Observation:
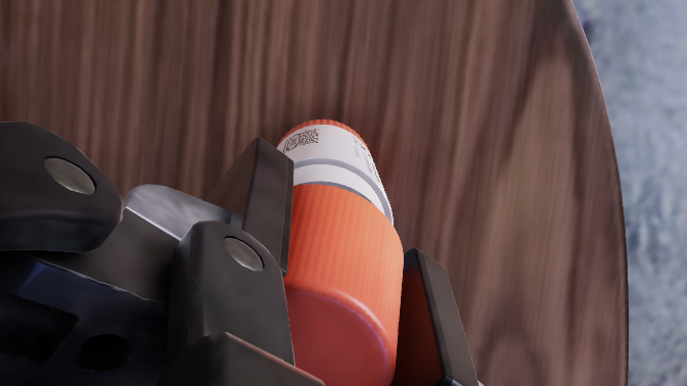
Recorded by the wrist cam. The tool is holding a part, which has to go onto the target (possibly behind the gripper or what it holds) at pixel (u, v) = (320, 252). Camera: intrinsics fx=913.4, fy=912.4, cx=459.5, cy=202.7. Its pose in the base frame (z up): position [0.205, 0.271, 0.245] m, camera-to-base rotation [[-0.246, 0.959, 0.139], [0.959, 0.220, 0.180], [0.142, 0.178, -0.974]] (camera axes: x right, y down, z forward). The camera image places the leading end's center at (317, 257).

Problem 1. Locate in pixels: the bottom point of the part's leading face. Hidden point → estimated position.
(323, 324)
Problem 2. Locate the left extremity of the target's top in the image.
(245, 255)
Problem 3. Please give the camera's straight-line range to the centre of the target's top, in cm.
15.1 cm
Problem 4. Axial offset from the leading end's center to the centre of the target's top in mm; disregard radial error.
Hard to tell from nearly end-on: probably 3 to 19 mm. A side view would help.
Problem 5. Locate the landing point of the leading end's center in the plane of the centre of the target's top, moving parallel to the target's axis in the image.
(318, 249)
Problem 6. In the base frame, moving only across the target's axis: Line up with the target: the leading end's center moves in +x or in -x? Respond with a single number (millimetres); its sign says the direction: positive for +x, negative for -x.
0.5
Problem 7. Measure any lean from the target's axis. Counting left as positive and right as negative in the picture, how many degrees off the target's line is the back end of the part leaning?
7°
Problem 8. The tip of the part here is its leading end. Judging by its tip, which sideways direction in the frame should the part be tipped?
Left
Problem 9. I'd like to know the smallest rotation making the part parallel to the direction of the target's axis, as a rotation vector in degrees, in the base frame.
[-1, -22, 0]
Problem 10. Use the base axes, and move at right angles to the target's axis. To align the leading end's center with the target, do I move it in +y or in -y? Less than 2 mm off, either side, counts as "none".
none
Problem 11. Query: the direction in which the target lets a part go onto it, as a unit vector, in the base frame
[0.00, 0.00, -1.00]
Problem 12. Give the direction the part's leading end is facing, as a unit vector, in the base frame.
[-0.37, 0.03, -0.93]
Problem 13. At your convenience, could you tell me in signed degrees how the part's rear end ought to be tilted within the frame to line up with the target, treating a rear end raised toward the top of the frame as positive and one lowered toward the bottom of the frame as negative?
+21°
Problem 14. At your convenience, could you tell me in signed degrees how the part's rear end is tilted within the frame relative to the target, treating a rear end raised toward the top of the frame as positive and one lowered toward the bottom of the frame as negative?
-21°
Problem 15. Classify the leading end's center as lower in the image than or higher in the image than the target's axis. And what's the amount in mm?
0.6 mm higher
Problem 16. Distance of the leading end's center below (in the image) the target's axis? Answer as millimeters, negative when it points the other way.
-0.6
